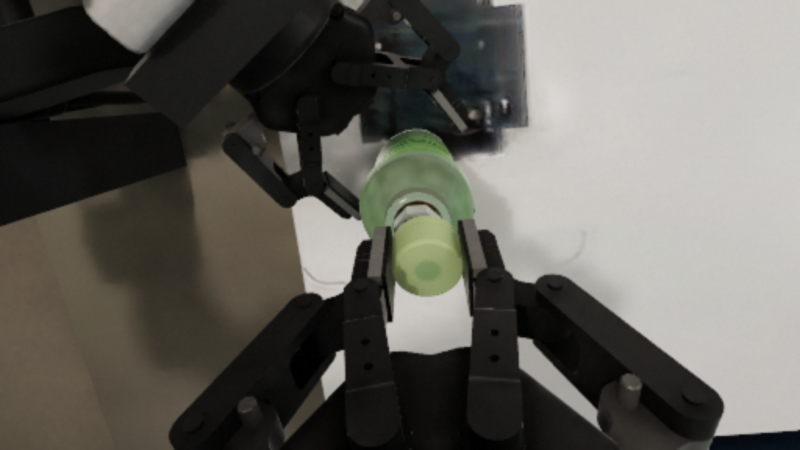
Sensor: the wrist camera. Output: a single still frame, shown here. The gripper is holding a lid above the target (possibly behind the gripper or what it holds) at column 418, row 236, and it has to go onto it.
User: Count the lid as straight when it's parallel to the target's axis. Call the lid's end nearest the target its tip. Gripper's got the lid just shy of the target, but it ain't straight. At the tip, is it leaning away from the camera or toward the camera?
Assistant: Toward
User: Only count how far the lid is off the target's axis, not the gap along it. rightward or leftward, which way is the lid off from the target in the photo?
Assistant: rightward
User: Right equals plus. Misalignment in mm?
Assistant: 3 mm
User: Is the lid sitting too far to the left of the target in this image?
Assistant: No
